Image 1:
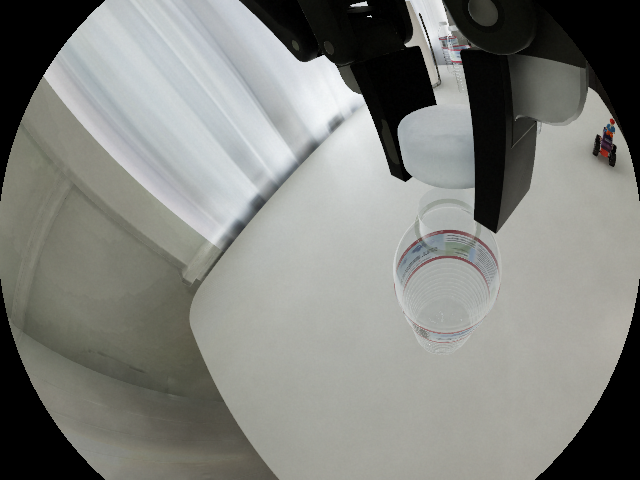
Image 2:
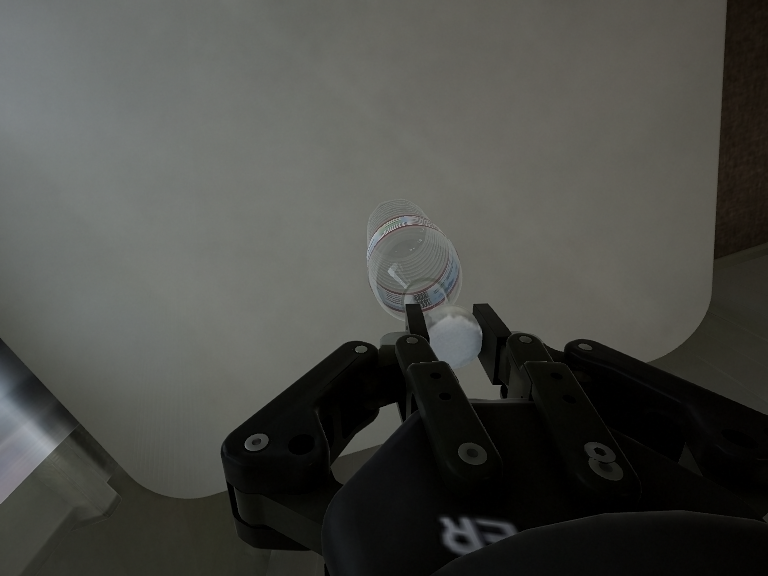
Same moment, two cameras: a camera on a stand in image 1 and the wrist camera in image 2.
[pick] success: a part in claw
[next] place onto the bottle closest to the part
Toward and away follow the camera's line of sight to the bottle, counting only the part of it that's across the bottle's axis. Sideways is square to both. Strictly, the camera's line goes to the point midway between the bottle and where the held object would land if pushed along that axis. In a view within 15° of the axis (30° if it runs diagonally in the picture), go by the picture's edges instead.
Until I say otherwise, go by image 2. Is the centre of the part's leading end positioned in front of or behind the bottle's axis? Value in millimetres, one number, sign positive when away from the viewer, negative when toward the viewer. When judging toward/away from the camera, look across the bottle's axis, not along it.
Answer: 2.3
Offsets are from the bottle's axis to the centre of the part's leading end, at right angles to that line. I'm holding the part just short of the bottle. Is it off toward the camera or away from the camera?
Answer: It's off away from the camera.
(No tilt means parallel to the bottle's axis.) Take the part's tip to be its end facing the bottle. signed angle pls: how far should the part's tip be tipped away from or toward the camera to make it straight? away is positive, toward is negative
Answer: -6°
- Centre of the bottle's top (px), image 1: (446,207)
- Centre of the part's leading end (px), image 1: (453,158)
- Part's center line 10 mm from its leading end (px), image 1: (449,124)
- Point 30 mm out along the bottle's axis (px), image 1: (437,134)
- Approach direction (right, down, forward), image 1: [0.46, 0.55, 0.69]
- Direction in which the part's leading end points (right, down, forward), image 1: [0.40, 0.63, 0.66]
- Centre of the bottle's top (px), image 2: (428,308)
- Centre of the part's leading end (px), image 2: (447,331)
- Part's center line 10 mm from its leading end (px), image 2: (452,341)
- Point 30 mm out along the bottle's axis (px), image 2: (440,338)
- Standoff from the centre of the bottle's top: 24.0 mm
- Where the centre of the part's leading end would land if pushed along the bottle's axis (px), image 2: (437,309)
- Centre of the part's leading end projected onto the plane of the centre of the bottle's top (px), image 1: (456,214)
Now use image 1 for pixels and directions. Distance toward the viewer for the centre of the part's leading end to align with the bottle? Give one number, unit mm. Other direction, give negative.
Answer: -3.5
